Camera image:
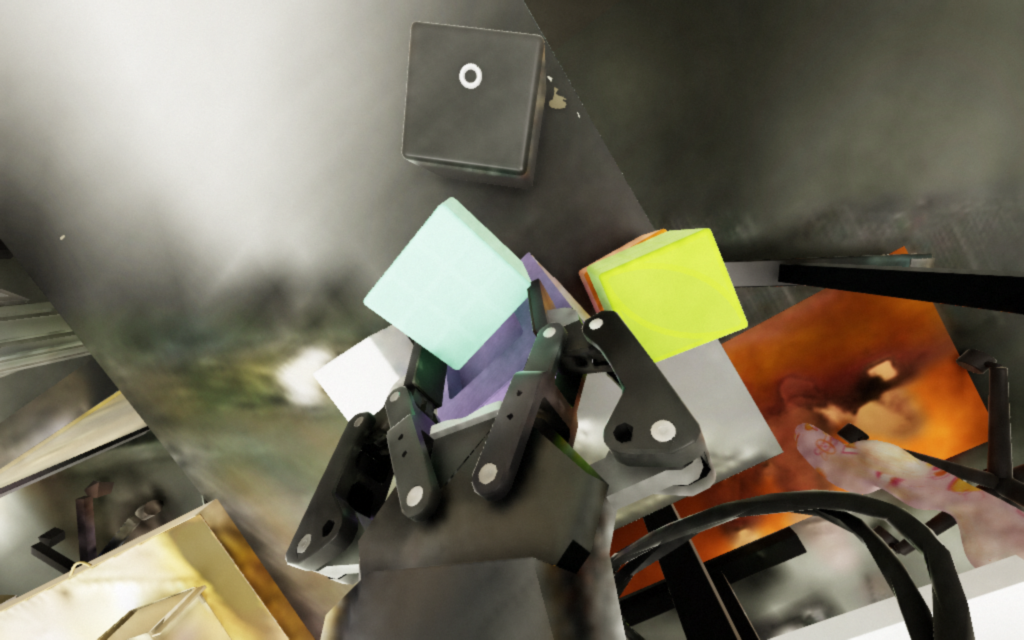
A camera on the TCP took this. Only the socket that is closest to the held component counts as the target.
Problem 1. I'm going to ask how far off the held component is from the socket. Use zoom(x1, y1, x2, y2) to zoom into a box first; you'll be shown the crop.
zoom(340, 170, 650, 480)
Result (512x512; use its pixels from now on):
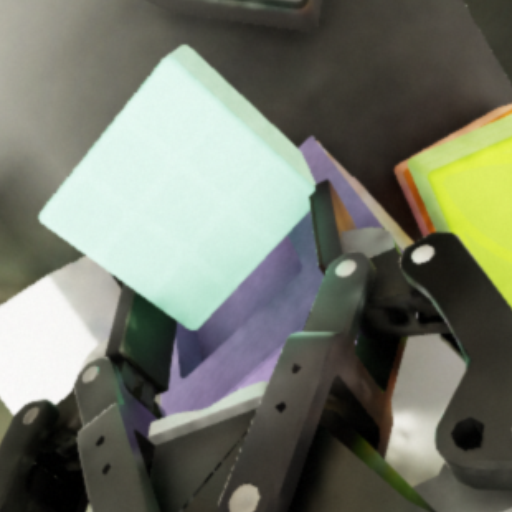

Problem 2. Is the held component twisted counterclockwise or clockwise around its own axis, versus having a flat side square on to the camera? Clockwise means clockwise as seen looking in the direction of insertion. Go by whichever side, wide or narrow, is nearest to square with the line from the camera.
clockwise

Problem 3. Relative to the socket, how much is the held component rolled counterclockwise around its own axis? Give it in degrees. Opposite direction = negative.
0

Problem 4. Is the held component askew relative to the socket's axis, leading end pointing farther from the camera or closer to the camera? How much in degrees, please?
closer, 13°

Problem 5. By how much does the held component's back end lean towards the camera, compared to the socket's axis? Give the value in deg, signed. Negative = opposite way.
-13

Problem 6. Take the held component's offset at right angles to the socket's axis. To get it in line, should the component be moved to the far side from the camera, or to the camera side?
To the far side from the camera, 22.2 mm.

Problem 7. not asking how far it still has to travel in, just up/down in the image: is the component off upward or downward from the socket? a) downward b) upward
b

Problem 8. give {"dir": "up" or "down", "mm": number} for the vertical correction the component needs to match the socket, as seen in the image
{"dir": "down", "mm": 18.9}

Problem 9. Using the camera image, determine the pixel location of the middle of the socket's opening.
(228, 282)

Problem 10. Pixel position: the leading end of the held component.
(254, 236)

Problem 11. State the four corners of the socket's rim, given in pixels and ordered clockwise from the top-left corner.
(170, 293), (269, 197), (304, 268), (180, 382)

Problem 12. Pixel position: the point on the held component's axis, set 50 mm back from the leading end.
(136, 141)

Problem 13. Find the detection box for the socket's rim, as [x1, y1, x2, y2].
[170, 197, 304, 382]

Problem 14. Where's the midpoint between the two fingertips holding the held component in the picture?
(239, 238)

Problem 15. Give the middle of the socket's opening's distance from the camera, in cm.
23.1 cm

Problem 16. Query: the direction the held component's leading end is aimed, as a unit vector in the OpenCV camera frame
[0.74, 0.60, 0.31]

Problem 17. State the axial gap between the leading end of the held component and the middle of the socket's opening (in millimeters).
15.2 mm

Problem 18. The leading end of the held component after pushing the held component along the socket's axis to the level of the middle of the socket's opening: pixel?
(283, 260)

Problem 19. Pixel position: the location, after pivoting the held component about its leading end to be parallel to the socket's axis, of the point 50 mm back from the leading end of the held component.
(140, 143)
